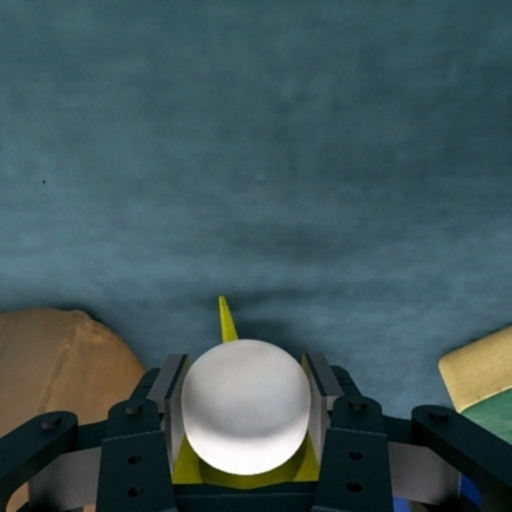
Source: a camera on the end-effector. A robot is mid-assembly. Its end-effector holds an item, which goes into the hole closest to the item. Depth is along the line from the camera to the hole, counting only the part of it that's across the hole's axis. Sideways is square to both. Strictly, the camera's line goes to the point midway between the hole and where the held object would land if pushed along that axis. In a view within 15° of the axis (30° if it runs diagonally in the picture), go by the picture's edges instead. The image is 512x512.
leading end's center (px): (246, 412)
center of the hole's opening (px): (248, 439)
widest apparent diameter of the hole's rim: 124 px
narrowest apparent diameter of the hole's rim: 111 px
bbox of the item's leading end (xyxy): [183, 361, 307, 474]
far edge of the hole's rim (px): (225, 394)
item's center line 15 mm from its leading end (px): (246, 385)
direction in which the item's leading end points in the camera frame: [-0.02, 0.78, 0.62]
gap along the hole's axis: 15.5 mm
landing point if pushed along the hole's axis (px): (256, 432)
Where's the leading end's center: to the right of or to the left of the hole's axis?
right
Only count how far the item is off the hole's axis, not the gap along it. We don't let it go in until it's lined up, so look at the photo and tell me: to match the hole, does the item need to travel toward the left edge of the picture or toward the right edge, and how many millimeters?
Toward the left edge, 3.6 mm
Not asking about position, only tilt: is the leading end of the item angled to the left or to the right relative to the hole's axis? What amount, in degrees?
left, 13.9°
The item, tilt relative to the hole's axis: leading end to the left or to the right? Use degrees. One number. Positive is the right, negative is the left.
-13.9
